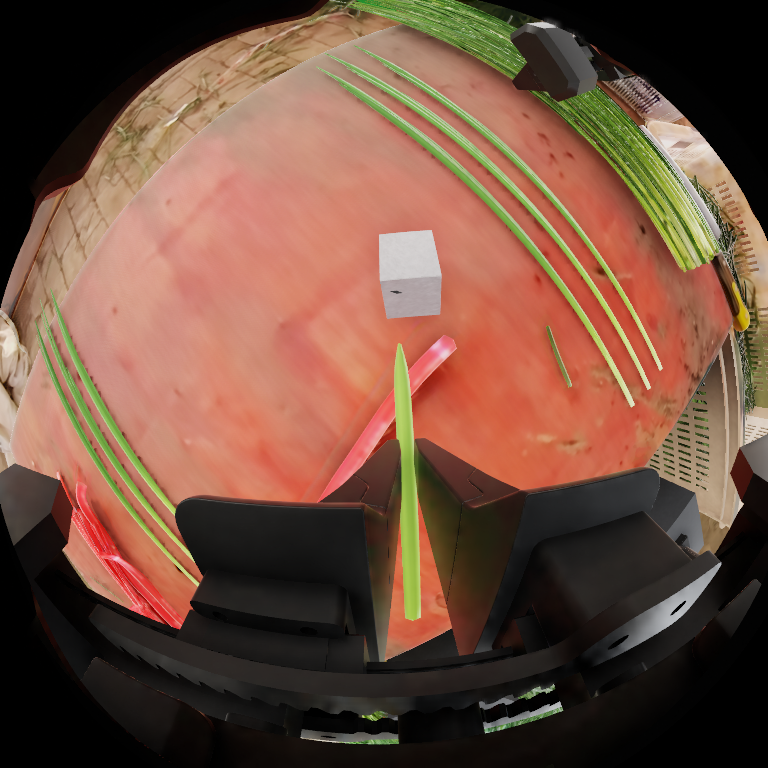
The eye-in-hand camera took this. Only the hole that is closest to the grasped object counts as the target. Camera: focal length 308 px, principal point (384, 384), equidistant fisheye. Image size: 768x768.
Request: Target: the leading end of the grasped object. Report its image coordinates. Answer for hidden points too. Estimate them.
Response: (399, 343)
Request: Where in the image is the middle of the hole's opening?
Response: (396, 292)
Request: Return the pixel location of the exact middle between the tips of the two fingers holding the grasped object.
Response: (404, 453)
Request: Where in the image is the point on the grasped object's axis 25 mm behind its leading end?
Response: (402, 394)
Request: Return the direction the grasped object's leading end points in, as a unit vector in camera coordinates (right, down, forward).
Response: [-0.03, -0.89, 0.46]
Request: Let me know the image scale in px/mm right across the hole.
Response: 2.0
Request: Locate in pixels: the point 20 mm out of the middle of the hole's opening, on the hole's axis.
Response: (398, 323)
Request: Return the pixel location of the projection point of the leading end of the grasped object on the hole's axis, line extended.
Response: (399, 340)
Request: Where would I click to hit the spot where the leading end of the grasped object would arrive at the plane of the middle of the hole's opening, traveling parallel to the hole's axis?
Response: (396, 295)
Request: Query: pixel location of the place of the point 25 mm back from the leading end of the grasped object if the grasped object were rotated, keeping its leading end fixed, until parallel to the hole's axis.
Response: (402, 394)
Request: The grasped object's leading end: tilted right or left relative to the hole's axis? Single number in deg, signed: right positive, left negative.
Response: -1
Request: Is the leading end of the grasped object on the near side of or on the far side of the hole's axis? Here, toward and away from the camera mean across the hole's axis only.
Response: far side
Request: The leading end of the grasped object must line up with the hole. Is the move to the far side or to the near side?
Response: near side
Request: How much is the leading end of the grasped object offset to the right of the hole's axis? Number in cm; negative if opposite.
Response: 0.0
